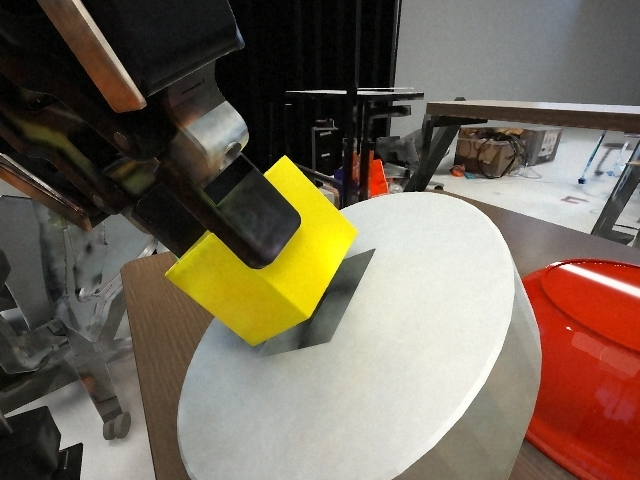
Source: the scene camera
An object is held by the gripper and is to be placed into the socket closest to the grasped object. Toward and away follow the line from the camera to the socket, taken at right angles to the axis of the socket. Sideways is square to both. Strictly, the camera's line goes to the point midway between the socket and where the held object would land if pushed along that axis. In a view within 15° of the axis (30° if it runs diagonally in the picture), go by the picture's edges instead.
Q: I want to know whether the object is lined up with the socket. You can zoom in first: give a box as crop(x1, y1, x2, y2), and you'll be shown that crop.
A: crop(210, 210, 420, 420)
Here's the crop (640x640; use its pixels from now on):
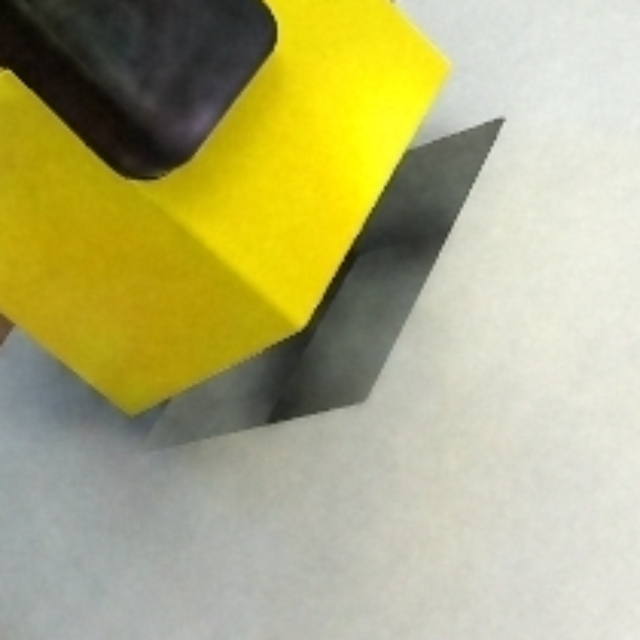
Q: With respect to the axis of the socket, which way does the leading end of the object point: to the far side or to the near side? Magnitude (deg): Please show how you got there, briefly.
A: If it were straight, the object would be seen about 59° from end-on
It's seen about 69° from end-on
Its rear end leans 69 - 59 = 10° to the far side, so its leading end points to the near side
Final answer: Near side, 10°
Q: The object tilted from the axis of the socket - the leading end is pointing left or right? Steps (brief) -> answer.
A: Leading end at (297, 235)
10 mm back along its center line: (237, 178)
If it were straight, that would be at (248, 176)
The difference has a component of 10.1 px left
At about 8.97 px/mm, that's 10.1 / 8.97 = 1.1 mm
Its rear end leans asin(1.1 / 10) = 6° that way, so its leading end points right
Final answer: Right
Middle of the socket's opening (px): (329, 277)
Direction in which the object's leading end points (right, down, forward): [0.67, 0.68, 0.29]
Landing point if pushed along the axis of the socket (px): (326, 270)
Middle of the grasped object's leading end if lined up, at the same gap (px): (301, 242)
